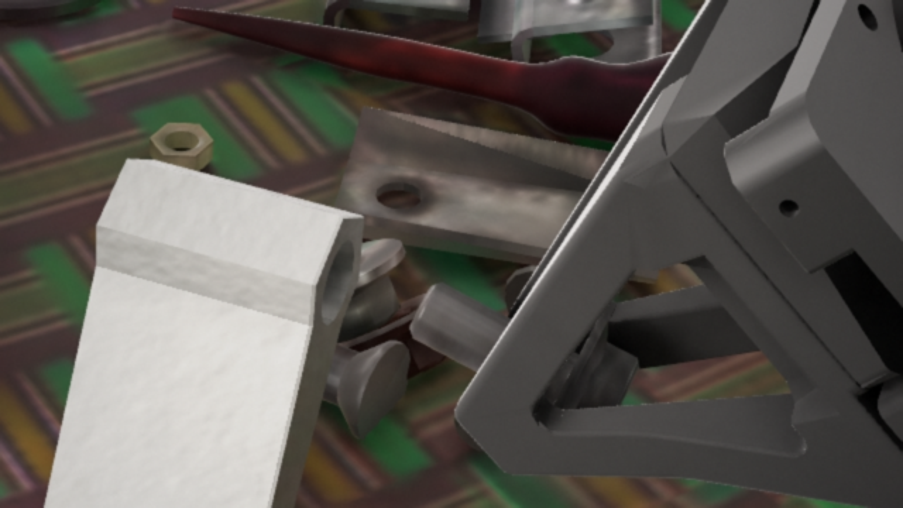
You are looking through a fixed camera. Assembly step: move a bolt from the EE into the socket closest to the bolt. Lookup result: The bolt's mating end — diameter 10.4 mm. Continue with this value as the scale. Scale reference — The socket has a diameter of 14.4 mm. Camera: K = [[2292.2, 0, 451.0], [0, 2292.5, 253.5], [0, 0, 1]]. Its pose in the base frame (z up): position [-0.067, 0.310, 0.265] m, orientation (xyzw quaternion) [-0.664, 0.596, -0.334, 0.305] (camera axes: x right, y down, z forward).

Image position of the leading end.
(421, 306)
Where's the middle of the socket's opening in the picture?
(338, 282)
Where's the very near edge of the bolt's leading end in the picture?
(418, 307)
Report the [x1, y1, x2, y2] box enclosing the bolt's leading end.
[406, 279, 435, 334]
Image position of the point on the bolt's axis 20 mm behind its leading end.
(529, 364)
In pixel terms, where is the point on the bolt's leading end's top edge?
(435, 278)
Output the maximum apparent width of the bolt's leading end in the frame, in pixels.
63
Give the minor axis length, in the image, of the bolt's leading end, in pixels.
4
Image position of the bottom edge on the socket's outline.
(326, 325)
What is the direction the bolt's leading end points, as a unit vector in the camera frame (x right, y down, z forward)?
[-0.88, -0.47, 0.07]
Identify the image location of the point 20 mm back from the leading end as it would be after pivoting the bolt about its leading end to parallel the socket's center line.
(537, 339)
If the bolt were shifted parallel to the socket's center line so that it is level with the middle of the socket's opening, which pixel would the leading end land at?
(348, 287)
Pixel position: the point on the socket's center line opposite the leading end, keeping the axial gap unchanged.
(411, 302)
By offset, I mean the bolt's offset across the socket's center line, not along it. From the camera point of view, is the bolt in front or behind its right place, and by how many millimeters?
Behind, 7.2 mm
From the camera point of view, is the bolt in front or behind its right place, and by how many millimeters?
Behind, 7.2 mm
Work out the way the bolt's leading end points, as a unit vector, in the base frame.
[0.27, 0.93, 0.26]
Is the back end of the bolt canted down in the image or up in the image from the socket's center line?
Down
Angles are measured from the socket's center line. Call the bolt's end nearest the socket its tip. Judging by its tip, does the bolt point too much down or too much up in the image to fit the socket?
up
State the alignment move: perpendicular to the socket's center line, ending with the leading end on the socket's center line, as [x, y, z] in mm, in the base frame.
[-5.3, 1.4, 4.7]
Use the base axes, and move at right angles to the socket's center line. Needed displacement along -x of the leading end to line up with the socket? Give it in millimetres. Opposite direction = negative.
5.3
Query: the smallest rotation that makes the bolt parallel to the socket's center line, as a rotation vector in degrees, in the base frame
[-15, 4, 1]
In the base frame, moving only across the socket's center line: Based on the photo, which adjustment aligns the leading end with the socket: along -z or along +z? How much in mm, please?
4.7 mm +z
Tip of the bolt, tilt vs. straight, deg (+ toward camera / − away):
8.9°
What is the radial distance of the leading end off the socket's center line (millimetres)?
7.2
